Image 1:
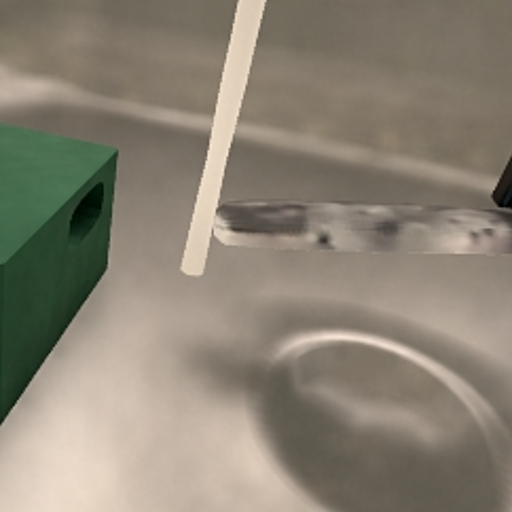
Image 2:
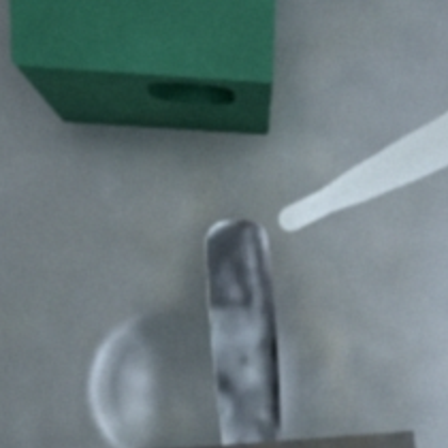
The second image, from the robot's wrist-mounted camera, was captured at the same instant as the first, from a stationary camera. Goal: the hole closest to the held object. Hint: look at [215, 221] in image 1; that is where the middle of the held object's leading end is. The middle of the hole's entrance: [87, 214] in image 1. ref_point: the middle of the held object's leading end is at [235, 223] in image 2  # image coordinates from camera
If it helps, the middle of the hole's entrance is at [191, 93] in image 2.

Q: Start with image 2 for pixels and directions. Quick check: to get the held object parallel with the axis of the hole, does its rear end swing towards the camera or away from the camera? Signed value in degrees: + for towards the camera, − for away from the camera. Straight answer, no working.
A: -10
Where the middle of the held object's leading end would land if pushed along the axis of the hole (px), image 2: [238, 97]
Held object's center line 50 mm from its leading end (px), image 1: [424, 228]
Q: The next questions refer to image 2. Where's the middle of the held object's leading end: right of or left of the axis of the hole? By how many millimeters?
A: Right, 11.1 mm
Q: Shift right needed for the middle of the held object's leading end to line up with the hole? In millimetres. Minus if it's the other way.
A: -11.1
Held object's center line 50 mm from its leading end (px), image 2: [250, 421]
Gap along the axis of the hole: 29.5 mm
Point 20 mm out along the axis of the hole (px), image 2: [191, 180]
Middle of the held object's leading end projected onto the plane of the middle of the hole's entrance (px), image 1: [104, 195]
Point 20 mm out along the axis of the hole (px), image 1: [166, 233]
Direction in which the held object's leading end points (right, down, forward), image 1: [-0.99, -0.01, 0.14]
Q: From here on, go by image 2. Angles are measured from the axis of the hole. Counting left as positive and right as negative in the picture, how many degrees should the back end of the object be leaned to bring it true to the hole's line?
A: 5°
